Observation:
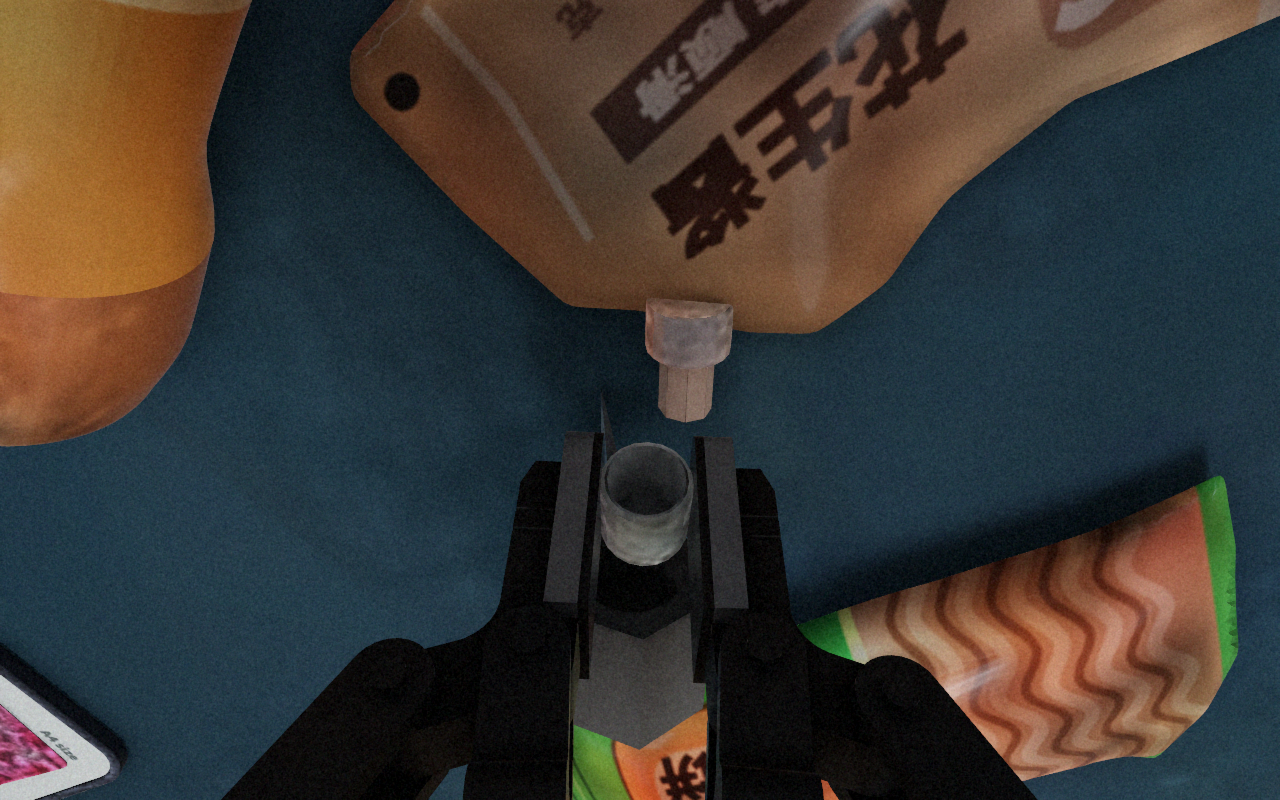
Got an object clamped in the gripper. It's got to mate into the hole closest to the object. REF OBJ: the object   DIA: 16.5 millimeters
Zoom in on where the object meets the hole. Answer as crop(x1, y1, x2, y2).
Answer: crop(550, 410, 810, 670)
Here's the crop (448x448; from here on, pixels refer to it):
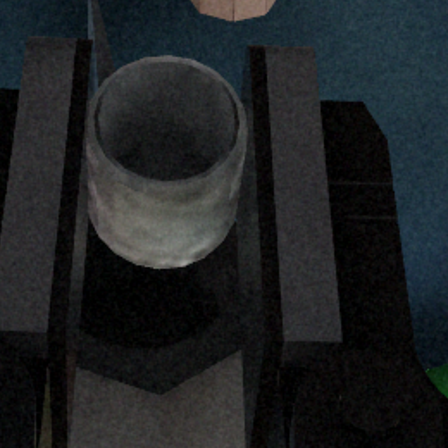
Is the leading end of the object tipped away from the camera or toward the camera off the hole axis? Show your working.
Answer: If it were straight, the object would be seen about 48° from end-on
It's seen about 26° from end-on
Its back end leans 48 - 26 = 22° toward the camera, so its leading end points away from the camera
Final answer: away
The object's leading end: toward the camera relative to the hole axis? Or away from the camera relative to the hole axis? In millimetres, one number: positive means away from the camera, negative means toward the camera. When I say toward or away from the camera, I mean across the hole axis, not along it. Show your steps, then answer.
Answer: Leading end at (161, 204), hole at (141, 284)
Gap along the axis ≈ 7.6 mm
Pushed straight in, it lands at (160, 254)
Its miss has a component of 29.7 px away from the camera
Scale that way ≈ 6.35 px/mm
Offset = 29.7 / 6.35 = 4.7 mm
Final answer: 4.7
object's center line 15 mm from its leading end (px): (165, 139)
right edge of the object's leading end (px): (236, 206)
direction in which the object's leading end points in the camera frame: [-0.02, 0.56, 0.83]
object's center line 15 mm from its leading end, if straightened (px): (165, 96)
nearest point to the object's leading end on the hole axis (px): (143, 233)
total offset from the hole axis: 5.1 mm
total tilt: 22°
